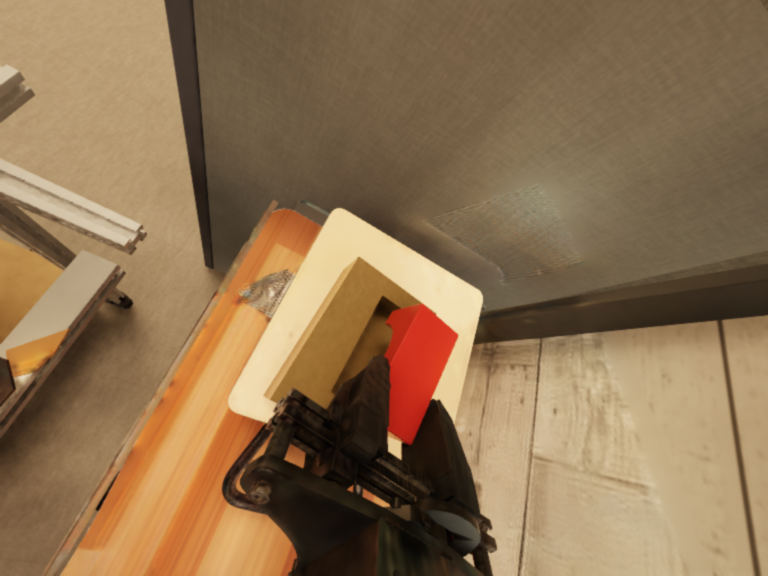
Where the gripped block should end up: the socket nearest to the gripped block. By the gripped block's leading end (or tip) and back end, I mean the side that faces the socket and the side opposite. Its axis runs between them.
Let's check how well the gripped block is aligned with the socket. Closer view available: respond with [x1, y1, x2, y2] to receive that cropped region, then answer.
[160, 220, 480, 540]
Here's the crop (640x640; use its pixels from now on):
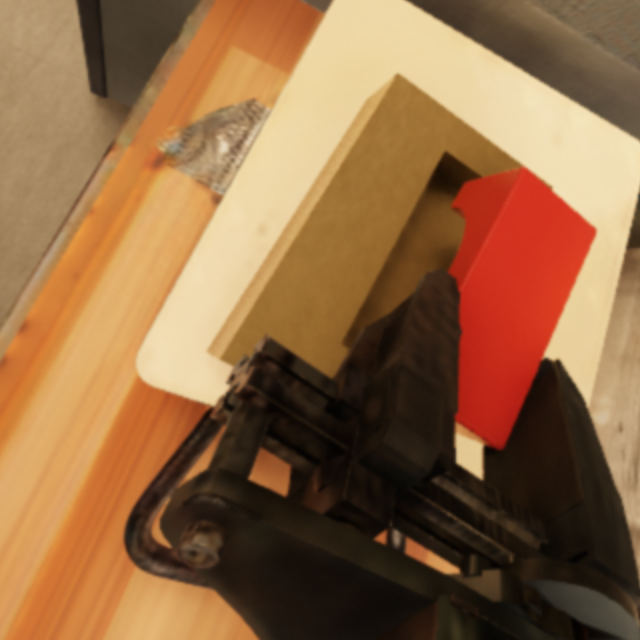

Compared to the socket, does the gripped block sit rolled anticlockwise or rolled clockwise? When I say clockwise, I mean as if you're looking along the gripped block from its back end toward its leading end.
Clockwise

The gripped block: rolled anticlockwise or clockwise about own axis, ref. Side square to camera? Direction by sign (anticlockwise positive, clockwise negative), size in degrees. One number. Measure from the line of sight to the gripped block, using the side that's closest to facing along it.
-29

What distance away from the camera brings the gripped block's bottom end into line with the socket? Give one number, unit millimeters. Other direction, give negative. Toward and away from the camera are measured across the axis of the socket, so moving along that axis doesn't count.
1.5

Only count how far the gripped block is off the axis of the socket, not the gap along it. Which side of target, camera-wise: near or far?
Near.

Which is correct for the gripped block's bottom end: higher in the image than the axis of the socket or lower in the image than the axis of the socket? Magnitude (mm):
Lower, 8.4 mm

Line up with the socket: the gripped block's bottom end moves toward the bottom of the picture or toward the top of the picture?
Up

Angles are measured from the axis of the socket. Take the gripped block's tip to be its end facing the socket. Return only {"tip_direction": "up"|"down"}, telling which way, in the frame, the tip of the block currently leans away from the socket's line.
{"tip_direction": "up"}

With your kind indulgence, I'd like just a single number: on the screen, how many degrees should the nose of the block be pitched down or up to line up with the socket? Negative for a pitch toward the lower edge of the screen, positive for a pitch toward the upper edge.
-2°

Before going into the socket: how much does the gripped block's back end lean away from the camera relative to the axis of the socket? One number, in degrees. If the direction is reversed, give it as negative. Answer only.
2

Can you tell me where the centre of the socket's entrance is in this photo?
(441, 268)

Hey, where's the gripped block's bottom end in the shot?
(451, 297)

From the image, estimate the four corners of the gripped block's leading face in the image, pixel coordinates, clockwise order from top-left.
(464, 181), (531, 236), (437, 426), (354, 371)

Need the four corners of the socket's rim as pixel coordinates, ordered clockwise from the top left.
(444, 150), (523, 206), (437, 399), (341, 343)

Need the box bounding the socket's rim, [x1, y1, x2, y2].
[341, 150, 523, 399]

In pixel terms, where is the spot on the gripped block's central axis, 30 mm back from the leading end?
(514, 300)

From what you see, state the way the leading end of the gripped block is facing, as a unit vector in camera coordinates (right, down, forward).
[-0.50, 0.20, 0.85]

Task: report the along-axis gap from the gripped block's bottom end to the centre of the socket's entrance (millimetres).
8.1 mm

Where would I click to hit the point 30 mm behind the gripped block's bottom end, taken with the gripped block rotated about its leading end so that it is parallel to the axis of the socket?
(509, 295)

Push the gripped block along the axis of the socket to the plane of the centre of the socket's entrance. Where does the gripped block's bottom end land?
(438, 297)
